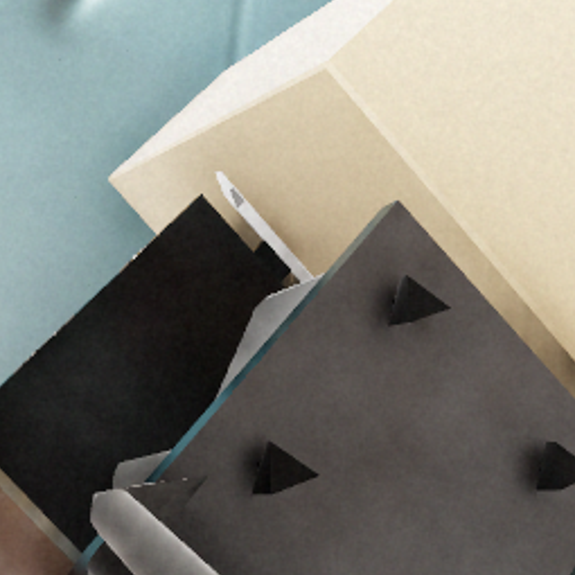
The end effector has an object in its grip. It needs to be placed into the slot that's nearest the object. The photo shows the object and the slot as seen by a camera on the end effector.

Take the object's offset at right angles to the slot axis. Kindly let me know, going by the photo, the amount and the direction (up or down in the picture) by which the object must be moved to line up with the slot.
Down, 3.3 mm
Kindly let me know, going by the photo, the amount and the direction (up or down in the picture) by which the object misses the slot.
Up, 3.3 mm
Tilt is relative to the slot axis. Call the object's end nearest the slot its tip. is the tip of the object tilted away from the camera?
yes
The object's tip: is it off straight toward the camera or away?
Away, by 4°.
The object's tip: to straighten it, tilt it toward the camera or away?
Toward, by 4°.
